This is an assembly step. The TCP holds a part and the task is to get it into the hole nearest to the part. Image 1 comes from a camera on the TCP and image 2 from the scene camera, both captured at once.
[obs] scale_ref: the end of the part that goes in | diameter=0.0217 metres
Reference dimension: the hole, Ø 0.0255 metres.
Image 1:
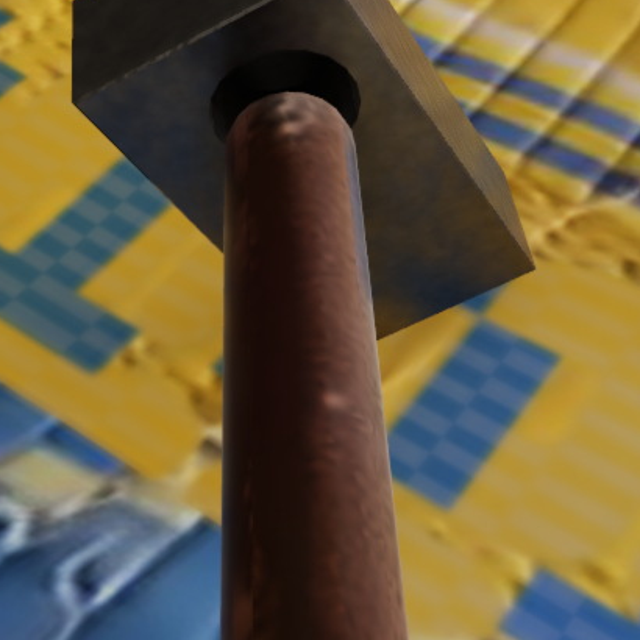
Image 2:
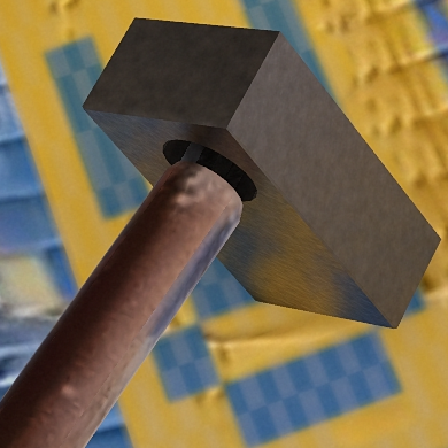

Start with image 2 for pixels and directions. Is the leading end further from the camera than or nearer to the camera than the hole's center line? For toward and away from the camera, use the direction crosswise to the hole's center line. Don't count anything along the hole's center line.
further

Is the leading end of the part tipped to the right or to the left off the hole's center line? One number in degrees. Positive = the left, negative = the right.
-5

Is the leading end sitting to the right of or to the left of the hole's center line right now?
right

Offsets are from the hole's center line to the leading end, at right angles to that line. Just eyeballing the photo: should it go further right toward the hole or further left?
It should go further left.

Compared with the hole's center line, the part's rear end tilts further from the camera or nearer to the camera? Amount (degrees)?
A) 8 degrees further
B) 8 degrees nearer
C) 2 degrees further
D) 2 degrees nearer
D

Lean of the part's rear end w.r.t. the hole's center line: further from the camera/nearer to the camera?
nearer
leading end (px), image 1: [289, 138]
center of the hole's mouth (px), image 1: [285, 109]
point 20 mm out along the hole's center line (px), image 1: [299, 192]
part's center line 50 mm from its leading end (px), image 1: [300, 363]
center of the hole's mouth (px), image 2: [209, 171]
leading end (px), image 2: [207, 188]
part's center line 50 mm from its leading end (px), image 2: [94, 349]
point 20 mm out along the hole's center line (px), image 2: [171, 239]
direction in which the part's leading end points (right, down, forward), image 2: [0.52, -0.73, 0.44]
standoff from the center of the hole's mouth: 2 mm
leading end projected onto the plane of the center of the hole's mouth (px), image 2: [212, 180]
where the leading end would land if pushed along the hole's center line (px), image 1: [287, 129]
